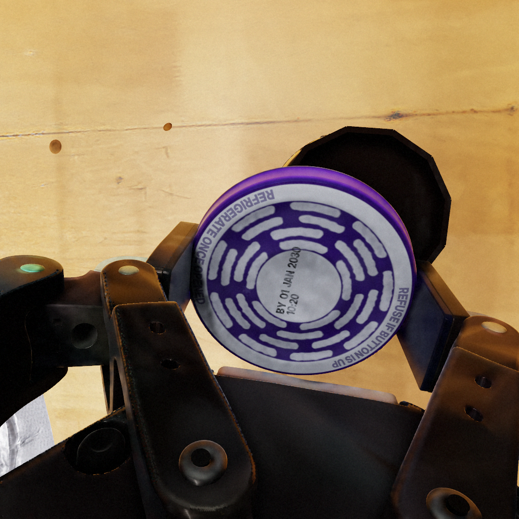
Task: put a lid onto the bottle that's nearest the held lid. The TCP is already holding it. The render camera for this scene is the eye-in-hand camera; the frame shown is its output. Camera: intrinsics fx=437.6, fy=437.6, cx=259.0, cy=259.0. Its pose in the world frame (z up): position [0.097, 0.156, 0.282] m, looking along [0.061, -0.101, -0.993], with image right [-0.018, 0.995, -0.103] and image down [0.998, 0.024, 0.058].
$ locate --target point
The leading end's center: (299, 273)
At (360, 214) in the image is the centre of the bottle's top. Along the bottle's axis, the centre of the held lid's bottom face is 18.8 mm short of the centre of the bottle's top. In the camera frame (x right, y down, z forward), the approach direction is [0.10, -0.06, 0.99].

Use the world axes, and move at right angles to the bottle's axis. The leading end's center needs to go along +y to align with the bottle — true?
Yes
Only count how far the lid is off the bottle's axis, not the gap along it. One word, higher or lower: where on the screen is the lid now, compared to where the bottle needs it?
lower
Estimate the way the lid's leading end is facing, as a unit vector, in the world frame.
[-0.41, 0.01, -0.91]
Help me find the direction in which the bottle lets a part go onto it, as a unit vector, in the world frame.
[0.00, 0.00, -1.00]
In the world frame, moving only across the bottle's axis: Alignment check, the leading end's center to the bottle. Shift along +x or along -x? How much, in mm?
-x, 19.0 mm
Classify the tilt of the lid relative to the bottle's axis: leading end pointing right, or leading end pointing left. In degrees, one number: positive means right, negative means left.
1
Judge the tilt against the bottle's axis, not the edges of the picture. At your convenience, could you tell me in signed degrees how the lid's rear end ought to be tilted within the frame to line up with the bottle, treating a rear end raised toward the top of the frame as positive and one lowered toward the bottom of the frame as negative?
+24°
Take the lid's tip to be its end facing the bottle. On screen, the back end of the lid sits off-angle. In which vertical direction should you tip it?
Up
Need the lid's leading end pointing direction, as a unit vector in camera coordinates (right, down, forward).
[0.11, -0.46, 0.88]
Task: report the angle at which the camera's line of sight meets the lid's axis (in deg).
29°
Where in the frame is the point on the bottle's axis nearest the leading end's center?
(368, 211)
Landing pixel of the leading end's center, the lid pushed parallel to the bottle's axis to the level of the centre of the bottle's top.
(299, 268)
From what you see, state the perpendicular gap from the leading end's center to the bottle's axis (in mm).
27.6 mm
